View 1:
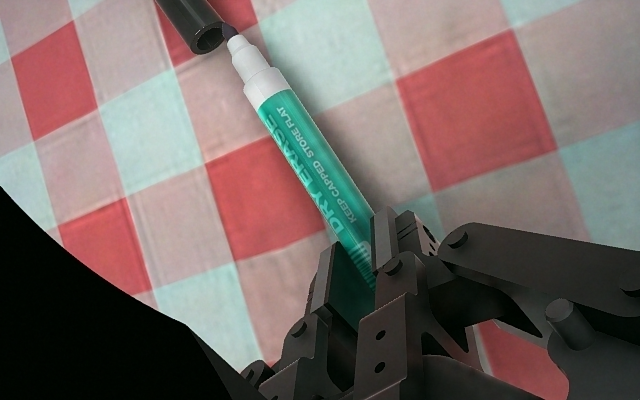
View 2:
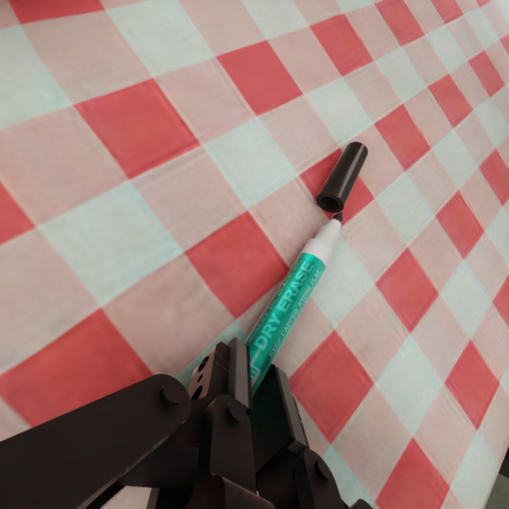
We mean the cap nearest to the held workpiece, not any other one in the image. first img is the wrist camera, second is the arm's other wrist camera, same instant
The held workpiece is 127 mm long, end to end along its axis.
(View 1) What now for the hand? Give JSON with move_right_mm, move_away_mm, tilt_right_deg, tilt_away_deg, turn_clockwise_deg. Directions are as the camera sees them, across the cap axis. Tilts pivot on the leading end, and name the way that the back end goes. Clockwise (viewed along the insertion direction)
{"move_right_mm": -7.5, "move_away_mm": 4.0, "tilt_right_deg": 4, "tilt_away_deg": -1, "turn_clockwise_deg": 0}

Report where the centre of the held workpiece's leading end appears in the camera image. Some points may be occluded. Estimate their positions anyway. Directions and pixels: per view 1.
[223, 23]

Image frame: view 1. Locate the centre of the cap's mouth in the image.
[209, 39]

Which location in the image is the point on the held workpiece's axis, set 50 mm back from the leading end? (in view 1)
[296, 134]

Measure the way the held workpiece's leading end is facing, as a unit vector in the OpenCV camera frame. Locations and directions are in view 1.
[-0.53, -0.83, 0.18]

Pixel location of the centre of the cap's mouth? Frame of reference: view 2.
[329, 203]

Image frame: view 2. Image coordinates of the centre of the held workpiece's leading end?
[341, 212]

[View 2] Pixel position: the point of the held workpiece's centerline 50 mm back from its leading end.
[299, 283]

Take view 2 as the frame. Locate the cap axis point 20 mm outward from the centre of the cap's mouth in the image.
[315, 231]

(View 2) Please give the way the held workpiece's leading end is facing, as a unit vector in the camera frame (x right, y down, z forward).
[0.54, -0.76, 0.35]

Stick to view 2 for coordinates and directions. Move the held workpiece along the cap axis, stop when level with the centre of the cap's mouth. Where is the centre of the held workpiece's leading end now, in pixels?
[342, 211]

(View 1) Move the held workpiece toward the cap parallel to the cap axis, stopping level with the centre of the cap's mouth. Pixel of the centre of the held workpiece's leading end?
[222, 21]
